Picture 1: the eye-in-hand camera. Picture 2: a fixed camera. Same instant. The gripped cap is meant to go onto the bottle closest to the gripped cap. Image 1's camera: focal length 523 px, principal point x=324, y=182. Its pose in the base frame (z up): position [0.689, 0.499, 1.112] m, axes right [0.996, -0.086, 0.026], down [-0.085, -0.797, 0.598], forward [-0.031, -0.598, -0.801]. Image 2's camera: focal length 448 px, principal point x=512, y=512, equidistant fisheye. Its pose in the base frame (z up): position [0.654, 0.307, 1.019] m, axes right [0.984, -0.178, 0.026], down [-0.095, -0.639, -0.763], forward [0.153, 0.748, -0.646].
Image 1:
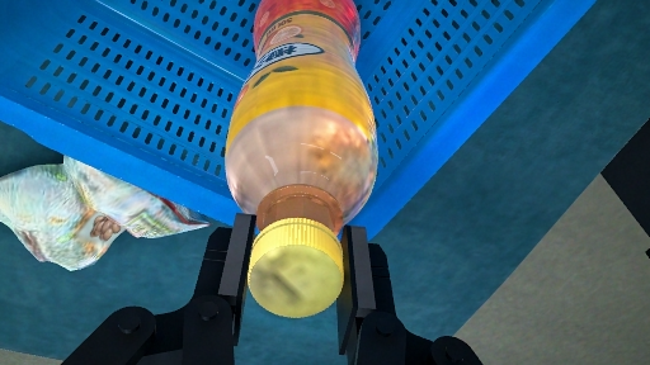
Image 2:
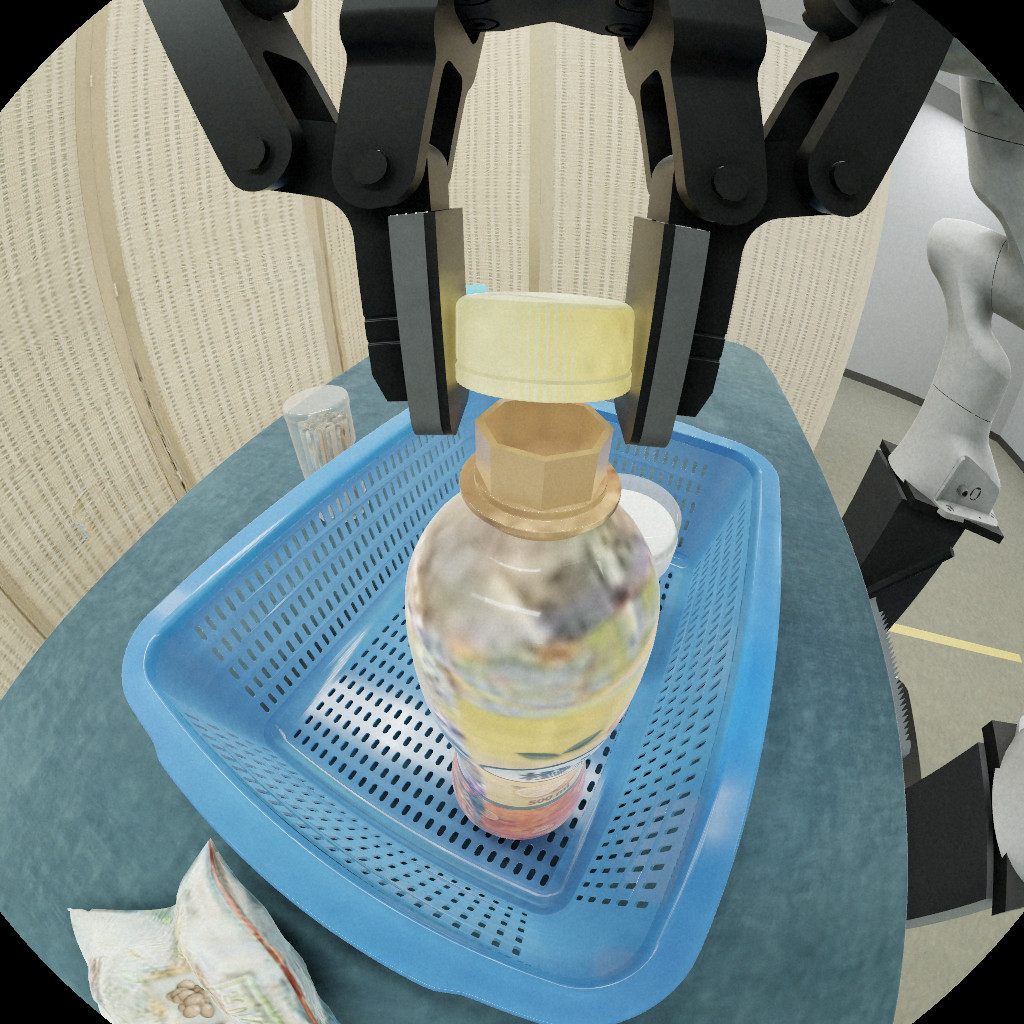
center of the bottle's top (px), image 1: x=298, y=243
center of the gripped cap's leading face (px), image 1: x=296, y=256
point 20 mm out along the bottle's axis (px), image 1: x=297, y=287
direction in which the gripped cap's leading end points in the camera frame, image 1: [-0.04, -0.47, 0.88]
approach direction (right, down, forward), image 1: [-0.03, -0.60, 0.80]
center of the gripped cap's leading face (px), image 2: x=543, y=377
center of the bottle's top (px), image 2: x=544, y=423
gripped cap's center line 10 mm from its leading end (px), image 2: x=545, y=321
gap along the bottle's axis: 0.0081 m
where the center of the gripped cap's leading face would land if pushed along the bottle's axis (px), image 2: x=540, y=418
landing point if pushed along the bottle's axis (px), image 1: x=297, y=239
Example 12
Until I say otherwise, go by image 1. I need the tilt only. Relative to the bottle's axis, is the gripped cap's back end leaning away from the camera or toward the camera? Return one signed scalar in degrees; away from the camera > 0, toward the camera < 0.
-9
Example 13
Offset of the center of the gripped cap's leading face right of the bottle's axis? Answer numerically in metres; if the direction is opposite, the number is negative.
-0.0005
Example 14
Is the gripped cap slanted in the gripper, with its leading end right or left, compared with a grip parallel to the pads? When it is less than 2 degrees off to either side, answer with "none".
none
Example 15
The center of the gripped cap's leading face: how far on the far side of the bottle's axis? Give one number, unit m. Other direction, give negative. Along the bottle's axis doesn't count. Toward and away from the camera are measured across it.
-0.0019
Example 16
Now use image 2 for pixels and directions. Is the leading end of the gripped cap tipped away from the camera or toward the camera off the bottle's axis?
toward
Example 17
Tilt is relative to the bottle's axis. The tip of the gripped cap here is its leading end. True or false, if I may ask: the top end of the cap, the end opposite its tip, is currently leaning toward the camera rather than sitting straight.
False
